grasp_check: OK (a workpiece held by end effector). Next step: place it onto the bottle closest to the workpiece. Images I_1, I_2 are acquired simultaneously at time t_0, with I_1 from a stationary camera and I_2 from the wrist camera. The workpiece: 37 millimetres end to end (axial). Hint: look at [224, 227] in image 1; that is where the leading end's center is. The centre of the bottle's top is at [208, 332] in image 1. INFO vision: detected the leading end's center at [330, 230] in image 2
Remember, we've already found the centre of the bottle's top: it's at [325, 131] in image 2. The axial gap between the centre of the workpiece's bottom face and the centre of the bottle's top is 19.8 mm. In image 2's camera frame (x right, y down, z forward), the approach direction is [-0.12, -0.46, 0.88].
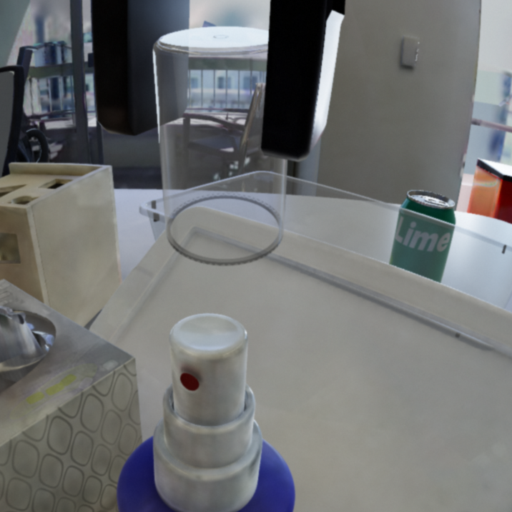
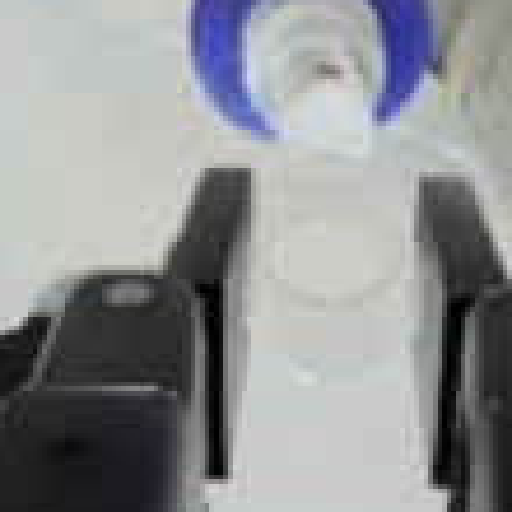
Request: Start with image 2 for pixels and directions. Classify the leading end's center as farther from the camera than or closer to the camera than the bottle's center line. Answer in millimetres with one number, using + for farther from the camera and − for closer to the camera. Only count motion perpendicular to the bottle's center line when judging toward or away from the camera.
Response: 7.7

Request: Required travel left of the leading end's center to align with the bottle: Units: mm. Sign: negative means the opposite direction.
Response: -1.3

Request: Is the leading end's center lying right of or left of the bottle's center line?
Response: Left

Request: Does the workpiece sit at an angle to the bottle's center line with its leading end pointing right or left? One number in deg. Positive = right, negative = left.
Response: 1

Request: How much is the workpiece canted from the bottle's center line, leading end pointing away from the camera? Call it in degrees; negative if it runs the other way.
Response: 15

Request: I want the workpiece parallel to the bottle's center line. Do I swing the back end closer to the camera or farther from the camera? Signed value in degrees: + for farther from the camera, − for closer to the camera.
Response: 15
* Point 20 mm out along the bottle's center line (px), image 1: [210, 240]
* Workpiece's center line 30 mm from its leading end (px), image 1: [222, 77]
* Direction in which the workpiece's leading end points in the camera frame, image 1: [0.06, 0.70, 0.71]
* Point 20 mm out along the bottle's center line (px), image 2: [333, 182]
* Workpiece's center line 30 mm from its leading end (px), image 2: [332, 283]
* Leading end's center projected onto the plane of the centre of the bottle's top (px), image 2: [323, 176]
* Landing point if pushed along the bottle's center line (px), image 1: [222, 313]

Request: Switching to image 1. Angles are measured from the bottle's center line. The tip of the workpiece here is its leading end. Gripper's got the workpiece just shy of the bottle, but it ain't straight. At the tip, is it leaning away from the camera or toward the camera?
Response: Away
